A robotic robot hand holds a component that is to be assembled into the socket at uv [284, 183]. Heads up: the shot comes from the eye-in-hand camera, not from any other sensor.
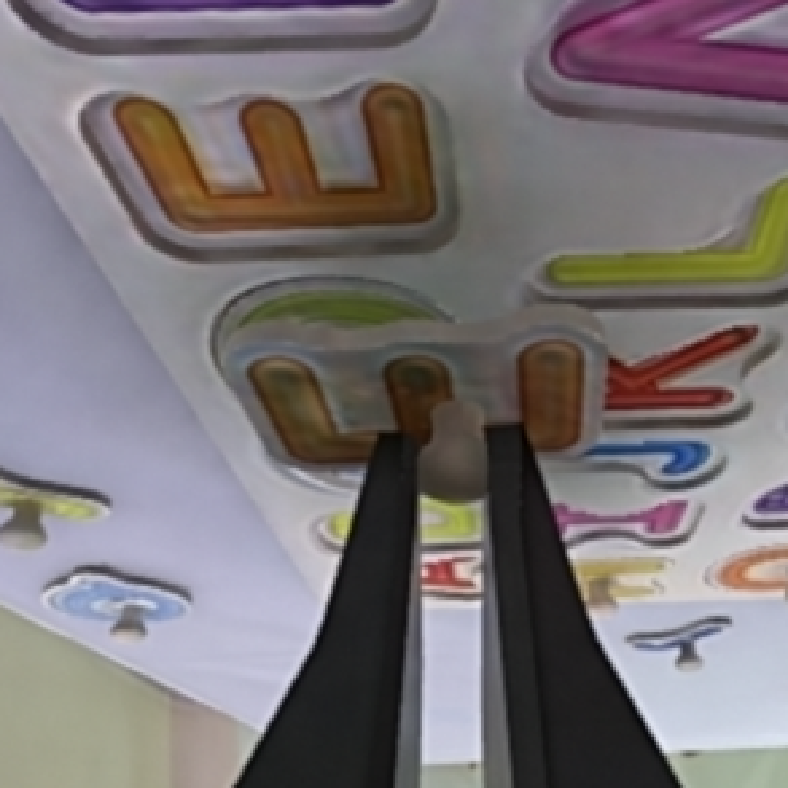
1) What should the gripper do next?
Tilt the component's tail end 3 deg away from the camera, pivoting on its leading end. Shift the component 20.0 mm left and 4.5 mm towards the camera. Then push it straight in.
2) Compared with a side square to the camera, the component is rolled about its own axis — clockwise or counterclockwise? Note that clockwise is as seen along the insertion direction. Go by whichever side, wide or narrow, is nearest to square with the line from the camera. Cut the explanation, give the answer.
counterclockwise
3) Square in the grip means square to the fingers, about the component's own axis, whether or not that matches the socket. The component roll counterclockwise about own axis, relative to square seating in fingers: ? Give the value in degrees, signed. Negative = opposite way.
+7
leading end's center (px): (425, 387)
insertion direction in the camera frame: [-0.03, -0.86, 0.51]
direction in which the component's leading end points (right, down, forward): [-0.04, -0.83, 0.55]
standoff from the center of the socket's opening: 27.2 mm
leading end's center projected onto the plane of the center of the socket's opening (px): (429, 223)
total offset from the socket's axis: 20.5 mm
